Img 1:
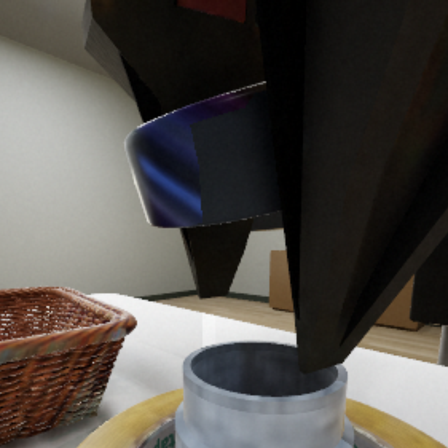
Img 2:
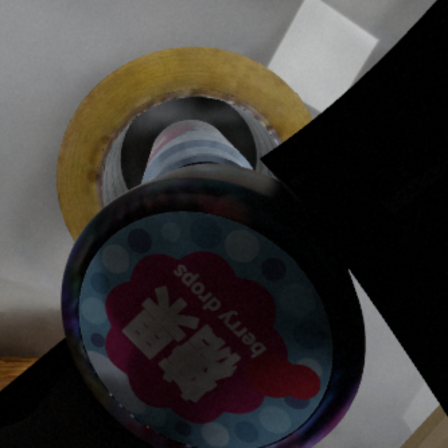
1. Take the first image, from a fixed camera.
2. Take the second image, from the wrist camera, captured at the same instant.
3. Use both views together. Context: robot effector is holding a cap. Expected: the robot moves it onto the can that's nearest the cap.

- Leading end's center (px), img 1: (252,193)
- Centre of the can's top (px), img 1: (261,363)
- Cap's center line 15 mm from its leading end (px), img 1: (240,118)
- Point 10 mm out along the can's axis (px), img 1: (261,324)
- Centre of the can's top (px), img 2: (204,214)
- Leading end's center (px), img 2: (217,283)
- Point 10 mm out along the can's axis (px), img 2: (207,228)
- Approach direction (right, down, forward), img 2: [-0.10, -0.30, 0.95]
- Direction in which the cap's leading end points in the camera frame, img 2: [0.24, -0.17, 0.95]
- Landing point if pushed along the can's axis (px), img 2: (200,207)
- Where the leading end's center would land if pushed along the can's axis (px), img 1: (249,363)

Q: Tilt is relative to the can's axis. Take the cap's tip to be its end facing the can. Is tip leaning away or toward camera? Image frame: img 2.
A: away

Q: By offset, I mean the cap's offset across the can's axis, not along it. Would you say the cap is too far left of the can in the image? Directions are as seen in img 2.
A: Yes

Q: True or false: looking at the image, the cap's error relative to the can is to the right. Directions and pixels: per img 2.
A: False

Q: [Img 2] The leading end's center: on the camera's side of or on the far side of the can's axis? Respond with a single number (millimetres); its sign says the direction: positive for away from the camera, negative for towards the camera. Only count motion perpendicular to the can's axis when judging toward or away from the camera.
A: -2.9

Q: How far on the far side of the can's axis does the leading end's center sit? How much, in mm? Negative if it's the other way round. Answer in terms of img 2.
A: -2.9

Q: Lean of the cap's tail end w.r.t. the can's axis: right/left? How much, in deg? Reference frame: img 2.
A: Left, 17.8°

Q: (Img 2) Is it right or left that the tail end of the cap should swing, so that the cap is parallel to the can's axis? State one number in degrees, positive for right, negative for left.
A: 17.8

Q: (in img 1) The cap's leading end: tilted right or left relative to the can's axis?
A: Right
